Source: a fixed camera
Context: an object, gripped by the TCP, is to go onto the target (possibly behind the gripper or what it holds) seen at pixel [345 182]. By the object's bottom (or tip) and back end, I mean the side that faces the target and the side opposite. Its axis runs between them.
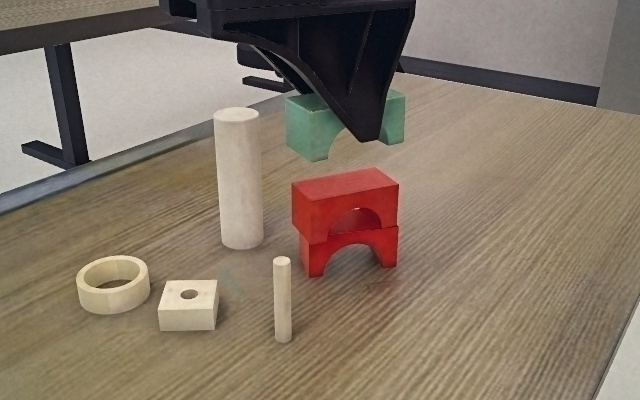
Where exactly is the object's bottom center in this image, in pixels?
(345, 144)

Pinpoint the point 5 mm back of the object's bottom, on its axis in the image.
(345, 136)

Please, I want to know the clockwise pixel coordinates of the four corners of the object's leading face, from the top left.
(285, 146), (375, 127), (404, 142), (311, 163)

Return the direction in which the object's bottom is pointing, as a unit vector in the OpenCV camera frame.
[0.01, 0.90, 0.43]

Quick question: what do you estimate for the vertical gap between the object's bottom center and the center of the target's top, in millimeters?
30 mm

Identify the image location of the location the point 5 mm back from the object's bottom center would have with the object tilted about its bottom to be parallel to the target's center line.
(345, 136)

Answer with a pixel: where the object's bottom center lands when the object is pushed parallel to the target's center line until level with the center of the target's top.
(344, 192)

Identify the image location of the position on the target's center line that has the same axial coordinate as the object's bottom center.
(346, 136)

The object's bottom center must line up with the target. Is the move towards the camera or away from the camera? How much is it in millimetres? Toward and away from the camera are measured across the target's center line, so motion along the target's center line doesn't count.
away, 13 mm

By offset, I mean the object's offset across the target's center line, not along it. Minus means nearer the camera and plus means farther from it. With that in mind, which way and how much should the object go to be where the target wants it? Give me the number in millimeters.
+13 mm

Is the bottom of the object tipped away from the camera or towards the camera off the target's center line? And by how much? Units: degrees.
0 deg

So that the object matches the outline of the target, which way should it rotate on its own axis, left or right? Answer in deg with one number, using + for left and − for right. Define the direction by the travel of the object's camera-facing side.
+4
